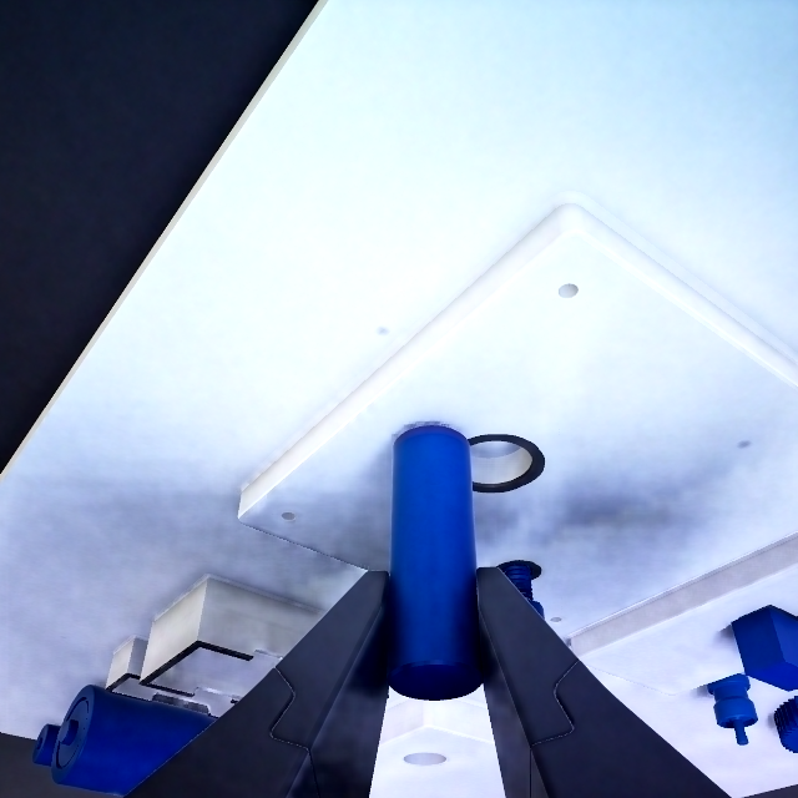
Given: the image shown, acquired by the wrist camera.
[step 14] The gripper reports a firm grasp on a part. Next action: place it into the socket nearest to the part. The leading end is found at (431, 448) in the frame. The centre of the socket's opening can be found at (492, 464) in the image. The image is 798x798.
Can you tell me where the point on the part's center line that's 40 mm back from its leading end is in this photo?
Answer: (435, 630)

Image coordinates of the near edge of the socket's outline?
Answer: (492, 440)

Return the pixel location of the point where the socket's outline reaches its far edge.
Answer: (492, 487)

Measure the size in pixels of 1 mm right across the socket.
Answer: 4.6

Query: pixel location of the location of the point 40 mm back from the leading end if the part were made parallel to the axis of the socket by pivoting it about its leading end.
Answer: (435, 632)

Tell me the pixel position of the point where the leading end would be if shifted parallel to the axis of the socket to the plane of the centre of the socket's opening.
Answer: (431, 438)

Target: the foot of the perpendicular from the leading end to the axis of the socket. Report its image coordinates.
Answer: (493, 474)

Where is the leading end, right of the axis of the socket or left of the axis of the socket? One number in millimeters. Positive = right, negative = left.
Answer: -13

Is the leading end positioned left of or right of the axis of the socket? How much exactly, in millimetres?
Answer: left, 13 mm

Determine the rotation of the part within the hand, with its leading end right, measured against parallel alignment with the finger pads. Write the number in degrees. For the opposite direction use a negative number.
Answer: 0

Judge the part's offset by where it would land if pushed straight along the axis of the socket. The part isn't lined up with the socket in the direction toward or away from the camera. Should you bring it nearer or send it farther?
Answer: Farther

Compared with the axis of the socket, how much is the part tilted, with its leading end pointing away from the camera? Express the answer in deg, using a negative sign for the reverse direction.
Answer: 1
